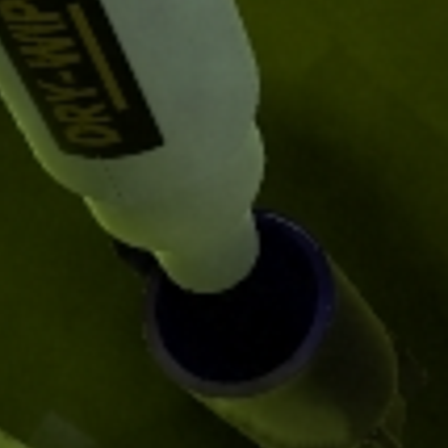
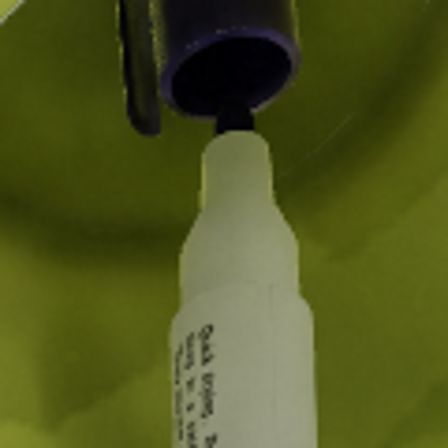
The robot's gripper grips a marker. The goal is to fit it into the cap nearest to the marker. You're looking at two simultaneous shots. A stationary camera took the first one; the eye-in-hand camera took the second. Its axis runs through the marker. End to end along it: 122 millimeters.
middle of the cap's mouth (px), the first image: (235, 300)
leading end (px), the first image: (230, 292)
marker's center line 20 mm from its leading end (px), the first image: (171, 164)
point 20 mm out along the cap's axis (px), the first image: (146, 213)
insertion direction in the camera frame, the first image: [0.26, 0.28, 0.92]
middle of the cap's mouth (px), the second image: (230, 78)
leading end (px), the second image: (233, 95)
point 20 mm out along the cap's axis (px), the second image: (252, 254)
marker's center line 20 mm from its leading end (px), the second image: (238, 257)
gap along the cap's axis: 2 mm
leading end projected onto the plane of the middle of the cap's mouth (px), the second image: (231, 76)
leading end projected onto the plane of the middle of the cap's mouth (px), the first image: (238, 300)
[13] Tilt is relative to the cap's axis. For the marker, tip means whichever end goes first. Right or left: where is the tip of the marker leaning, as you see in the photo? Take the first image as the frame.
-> left
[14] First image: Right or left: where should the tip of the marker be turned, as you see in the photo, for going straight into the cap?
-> right
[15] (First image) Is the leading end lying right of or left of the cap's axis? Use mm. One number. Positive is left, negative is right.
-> 0
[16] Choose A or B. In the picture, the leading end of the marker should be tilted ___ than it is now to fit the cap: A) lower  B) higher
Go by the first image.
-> B
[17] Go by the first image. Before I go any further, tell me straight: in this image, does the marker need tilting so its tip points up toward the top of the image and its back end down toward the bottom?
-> Yes
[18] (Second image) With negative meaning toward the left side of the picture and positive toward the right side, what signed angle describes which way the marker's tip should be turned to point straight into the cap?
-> -5°
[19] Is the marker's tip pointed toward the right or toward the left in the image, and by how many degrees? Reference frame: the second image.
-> Toward the right, 5°
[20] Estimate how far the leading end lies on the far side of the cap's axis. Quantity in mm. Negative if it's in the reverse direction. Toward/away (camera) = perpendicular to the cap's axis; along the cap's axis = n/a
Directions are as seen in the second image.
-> 0
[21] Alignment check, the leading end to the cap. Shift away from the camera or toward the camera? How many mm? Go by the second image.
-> 0 mm
